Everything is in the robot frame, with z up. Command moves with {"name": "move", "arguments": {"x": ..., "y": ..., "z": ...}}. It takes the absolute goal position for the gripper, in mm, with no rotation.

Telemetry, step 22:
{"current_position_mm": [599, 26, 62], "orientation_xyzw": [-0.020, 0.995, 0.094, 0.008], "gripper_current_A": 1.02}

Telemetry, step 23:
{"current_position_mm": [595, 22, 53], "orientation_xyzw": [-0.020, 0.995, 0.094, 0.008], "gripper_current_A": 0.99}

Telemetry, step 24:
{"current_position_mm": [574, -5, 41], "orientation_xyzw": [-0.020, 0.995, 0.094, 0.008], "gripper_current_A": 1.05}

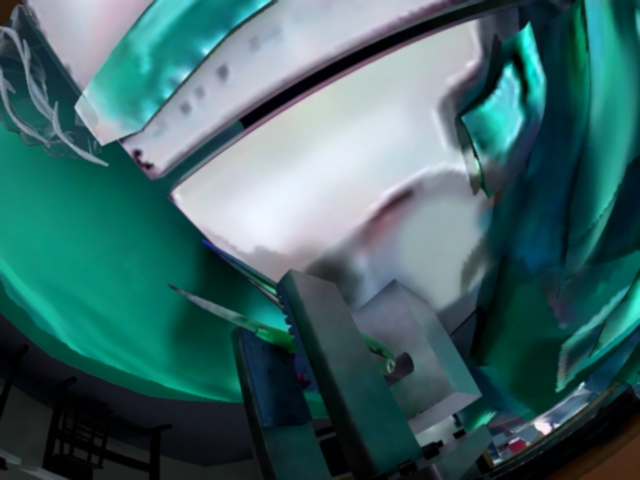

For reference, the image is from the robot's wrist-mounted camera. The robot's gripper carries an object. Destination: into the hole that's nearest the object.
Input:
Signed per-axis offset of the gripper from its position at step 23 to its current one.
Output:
[-21, -27, -12]

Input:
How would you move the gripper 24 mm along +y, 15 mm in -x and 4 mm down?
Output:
{"name": "move", "arguments": {"x": 559, "y": 19, "z": 37}}
